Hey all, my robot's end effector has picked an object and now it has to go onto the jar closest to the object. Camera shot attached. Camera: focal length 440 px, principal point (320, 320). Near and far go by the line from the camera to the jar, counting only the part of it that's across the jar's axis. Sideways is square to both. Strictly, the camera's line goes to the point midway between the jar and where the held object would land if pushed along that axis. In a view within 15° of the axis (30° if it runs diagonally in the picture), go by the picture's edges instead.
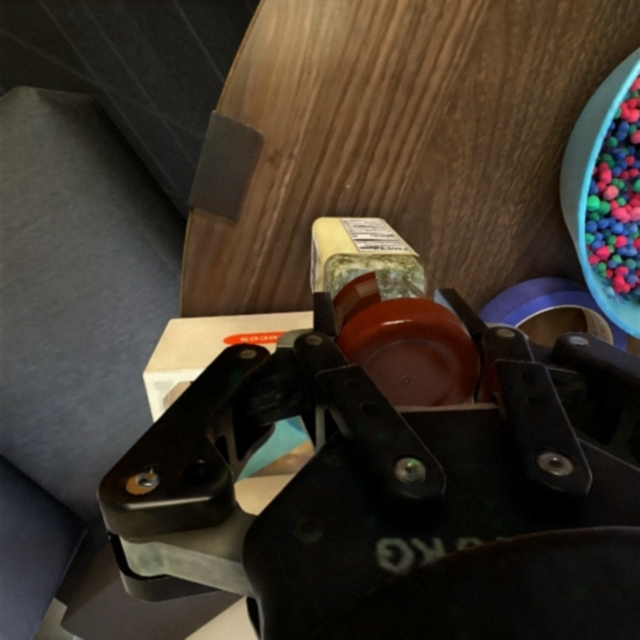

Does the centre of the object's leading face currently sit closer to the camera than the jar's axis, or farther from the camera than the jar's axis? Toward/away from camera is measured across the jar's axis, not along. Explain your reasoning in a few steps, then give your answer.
Leading end at (399, 357), jar at (387, 334)
Gap along the axis ≈ 19.9 mm
Pushed straight on, it lands at (385, 329)
Its miss has a component of 5.1 px closer to the camera
Scale that way ≈ 2.36 px/mm
Offset = 5.1 / 2.36 = 2.2 mm
So: Closer
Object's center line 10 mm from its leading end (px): (405, 376)
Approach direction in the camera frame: [-0.10, -0.43, 0.90]
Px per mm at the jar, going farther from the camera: 2.4
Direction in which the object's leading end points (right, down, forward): [-0.04, -0.51, 0.86]
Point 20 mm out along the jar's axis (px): (401, 362)
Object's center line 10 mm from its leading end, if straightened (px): (407, 374)
